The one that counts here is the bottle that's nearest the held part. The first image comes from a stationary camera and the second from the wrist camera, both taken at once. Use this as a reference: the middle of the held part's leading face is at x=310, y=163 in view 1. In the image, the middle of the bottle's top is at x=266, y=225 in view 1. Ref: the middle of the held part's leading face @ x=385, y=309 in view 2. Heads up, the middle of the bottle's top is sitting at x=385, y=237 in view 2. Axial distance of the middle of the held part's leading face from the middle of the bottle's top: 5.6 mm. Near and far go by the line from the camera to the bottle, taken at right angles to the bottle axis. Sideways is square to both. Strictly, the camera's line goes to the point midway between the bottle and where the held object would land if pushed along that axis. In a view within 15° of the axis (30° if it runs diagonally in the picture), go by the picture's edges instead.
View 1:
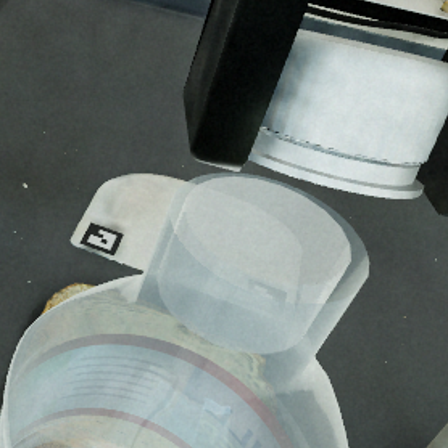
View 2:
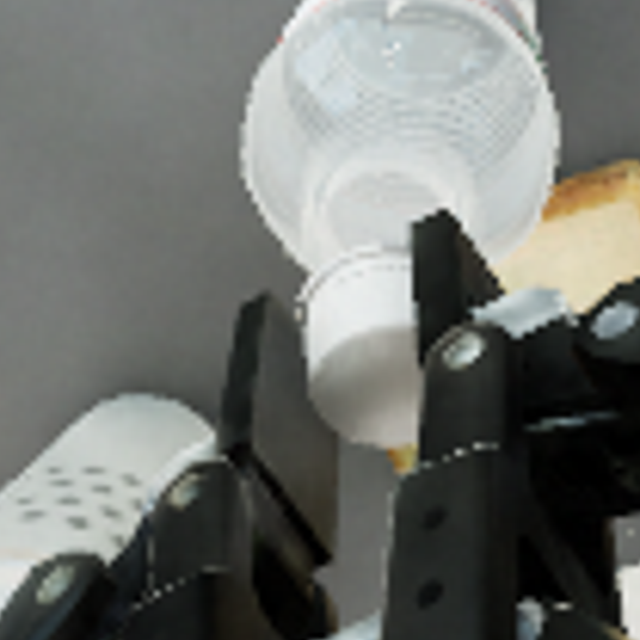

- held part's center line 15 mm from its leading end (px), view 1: x=352, y=55
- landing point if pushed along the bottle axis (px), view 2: x=387, y=294
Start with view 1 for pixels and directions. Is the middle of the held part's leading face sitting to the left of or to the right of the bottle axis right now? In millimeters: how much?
right, 1.5 mm
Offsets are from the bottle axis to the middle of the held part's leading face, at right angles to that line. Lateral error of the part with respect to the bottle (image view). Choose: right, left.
Right
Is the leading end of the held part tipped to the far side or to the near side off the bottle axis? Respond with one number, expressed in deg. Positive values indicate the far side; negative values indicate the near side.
-19
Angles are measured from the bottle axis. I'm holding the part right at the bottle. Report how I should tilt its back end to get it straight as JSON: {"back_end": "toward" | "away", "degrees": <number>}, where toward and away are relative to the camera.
{"back_end": "toward", "degrees": 19}
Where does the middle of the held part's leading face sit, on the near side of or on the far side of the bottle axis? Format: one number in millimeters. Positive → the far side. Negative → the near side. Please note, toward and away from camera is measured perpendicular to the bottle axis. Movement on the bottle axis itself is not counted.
9.5
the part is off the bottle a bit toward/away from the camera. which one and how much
away, 9.5 mm
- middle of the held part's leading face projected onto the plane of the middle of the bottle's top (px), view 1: x=293, y=195
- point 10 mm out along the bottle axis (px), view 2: x=382, y=262
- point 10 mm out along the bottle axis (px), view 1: x=295, y=165
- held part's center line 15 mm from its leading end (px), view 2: x=395, y=381
